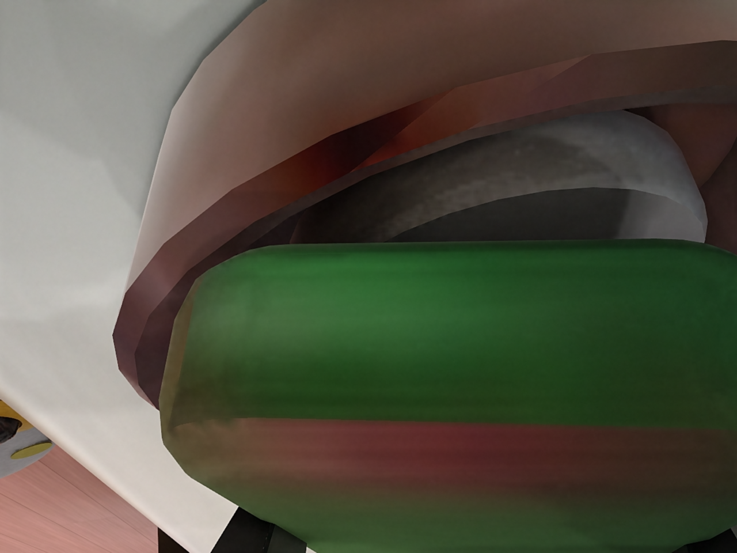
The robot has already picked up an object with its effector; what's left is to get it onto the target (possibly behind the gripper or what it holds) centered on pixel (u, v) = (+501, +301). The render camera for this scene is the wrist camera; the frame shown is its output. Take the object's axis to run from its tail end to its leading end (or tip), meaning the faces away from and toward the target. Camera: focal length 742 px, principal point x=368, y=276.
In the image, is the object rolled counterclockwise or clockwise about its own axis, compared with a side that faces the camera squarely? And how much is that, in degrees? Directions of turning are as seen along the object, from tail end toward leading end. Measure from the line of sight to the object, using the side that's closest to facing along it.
counterclockwise, 1°
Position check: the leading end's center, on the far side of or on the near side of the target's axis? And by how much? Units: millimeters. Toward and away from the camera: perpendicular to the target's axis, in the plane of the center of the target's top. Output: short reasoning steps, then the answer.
Leading end at x=476, y=401, target at x=501, y=301
Gap along the axis ≈ 10.9 mm
Pushed straight on, it lands at x=455, y=313
Its miss has a component of 0.5 px to the far side
Scale that way ≈ 3.31 px/mm
Offset = 0.5 / 3.31 = 0.2 mm
So: far side, 0.2 mm
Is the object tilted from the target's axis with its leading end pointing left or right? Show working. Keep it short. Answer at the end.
Leading end at x=476, y=401
10 mm back along its center line: x=476, y=493
If it were straight, that would be at x=497, y=492
The difference has a component of 21.0 px left
At about 9.51 px/mm, that's 21.0 / 9.51 = 2.2 mm
Its tail end leans asin(2.2 / 10) = 13° that way, so its leading end points right
So: right
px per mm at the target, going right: 8.7
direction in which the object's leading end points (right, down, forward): [0.06, -0.89, 0.45]
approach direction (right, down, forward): [-0.16, -0.88, 0.45]
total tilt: 13°
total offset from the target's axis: 5.6 mm
